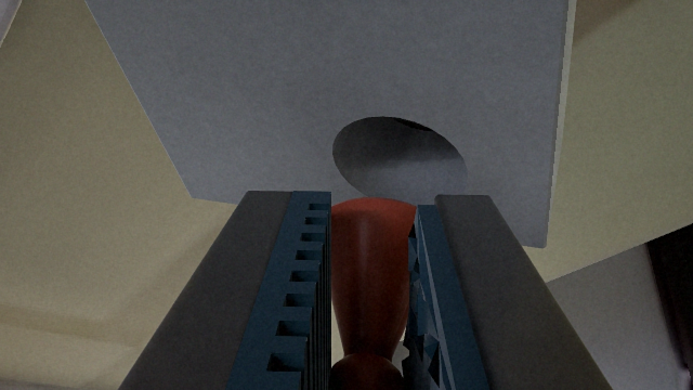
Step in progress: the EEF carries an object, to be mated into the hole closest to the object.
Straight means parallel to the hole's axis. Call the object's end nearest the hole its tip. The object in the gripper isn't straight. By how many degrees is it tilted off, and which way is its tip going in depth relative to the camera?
2°, tip toward the camera

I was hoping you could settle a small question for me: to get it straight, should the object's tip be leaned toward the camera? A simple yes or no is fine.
No

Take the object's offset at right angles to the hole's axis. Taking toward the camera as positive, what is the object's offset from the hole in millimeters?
-1.6 mm

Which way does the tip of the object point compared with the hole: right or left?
Left

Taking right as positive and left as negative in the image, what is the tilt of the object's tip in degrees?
-11°
